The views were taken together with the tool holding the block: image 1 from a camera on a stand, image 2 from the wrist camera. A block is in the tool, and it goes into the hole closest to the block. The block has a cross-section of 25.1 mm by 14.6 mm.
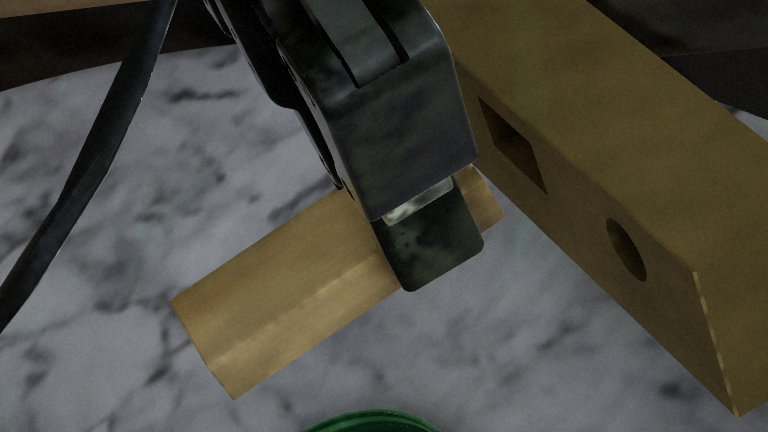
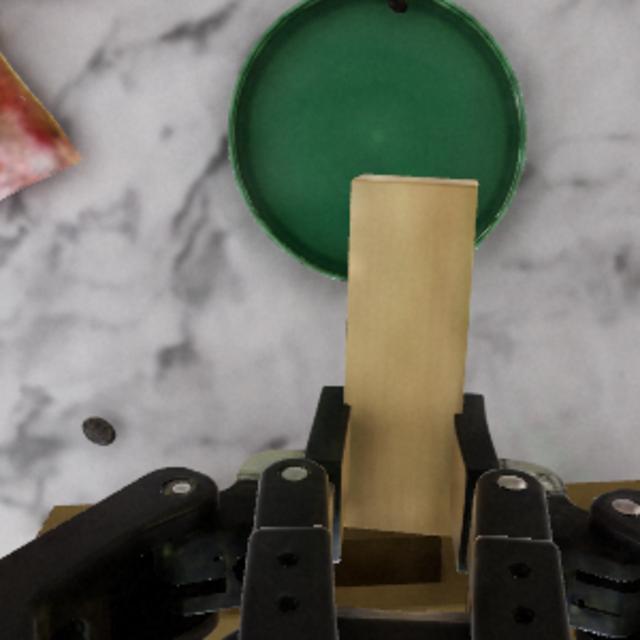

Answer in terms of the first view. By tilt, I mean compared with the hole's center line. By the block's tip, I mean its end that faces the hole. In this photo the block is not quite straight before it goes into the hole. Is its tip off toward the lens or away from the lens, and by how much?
Toward the lens, 9°

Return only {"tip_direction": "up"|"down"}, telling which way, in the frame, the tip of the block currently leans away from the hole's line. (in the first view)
{"tip_direction": "up"}

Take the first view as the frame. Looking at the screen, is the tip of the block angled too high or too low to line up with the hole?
Too high

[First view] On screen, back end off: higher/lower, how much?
Lower, 4°

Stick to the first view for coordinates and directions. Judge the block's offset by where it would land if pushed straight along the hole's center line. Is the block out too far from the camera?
Yes

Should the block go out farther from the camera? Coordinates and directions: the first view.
No
